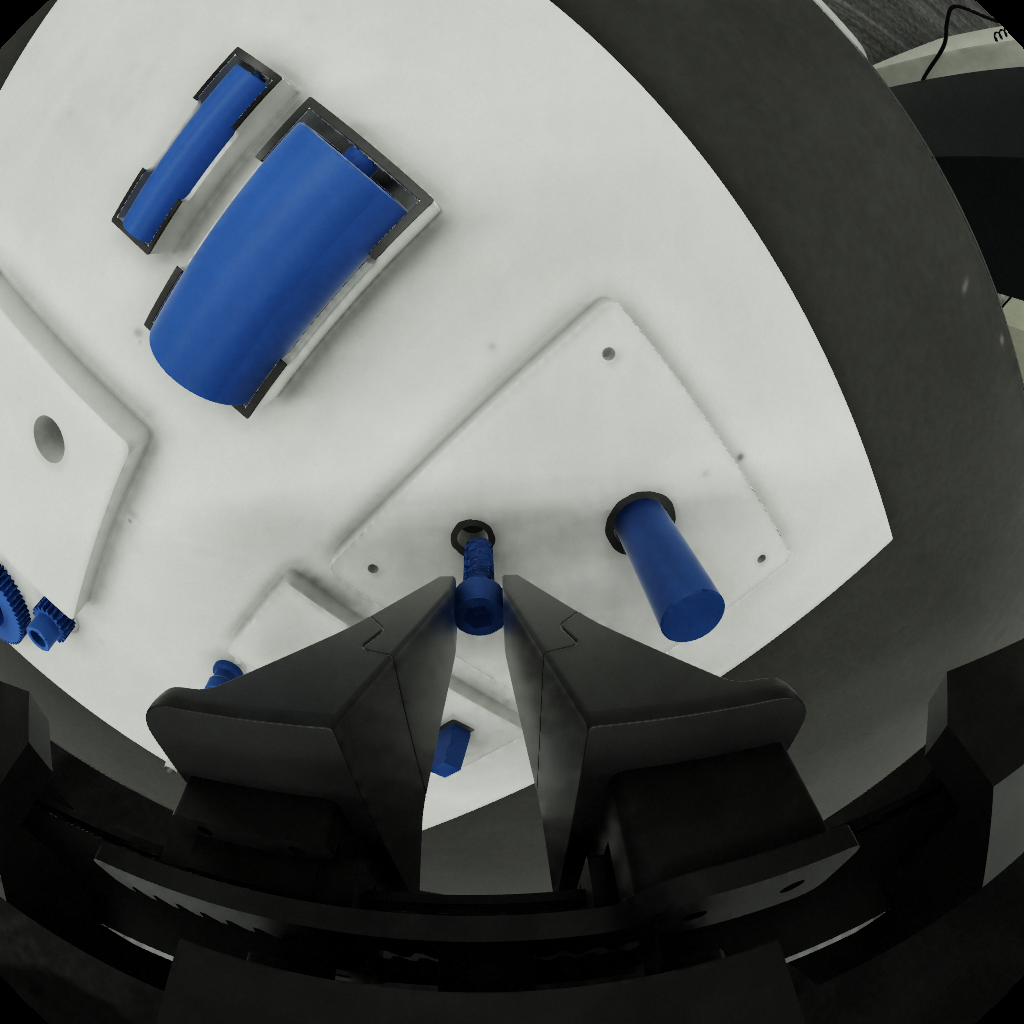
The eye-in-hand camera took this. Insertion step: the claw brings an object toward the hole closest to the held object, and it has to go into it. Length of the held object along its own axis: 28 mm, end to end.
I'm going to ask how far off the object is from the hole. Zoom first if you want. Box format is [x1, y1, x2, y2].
[420, 500, 550, 630]
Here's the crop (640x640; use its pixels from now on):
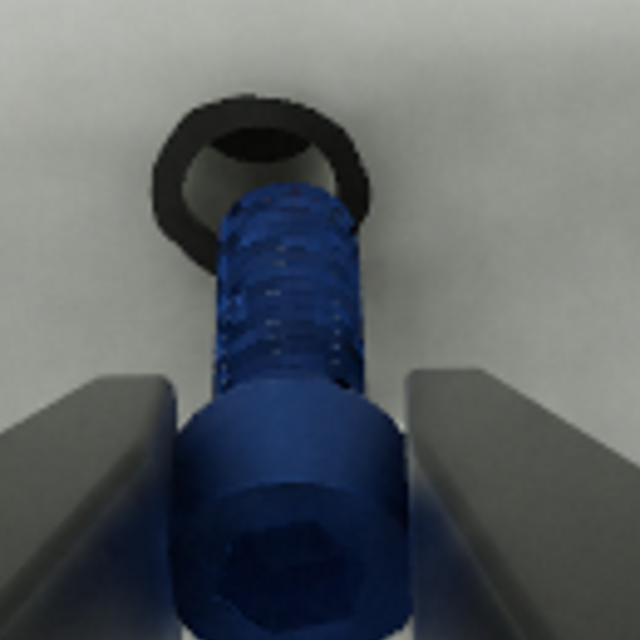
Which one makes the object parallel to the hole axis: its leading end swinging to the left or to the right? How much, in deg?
0°
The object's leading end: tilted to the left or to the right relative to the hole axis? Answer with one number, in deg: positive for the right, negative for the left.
0
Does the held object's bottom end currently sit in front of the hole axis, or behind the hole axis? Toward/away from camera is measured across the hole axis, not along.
Behind
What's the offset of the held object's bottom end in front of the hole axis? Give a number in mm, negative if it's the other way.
-2.0
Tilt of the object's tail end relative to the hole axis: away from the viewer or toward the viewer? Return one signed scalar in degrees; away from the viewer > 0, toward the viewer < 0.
1
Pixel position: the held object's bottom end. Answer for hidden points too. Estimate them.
(288,239)
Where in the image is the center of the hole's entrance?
(260,191)
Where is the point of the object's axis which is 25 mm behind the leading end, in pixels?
(291,535)
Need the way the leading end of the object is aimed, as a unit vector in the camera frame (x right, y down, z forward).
[-0.06, -0.52, 0.85]
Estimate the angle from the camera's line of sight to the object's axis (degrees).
36°
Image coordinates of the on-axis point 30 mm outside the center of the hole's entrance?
(260,536)
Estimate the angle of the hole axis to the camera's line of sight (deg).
33°
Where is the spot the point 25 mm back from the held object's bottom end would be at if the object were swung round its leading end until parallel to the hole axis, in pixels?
(293,526)
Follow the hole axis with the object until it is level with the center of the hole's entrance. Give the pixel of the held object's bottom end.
(287,220)
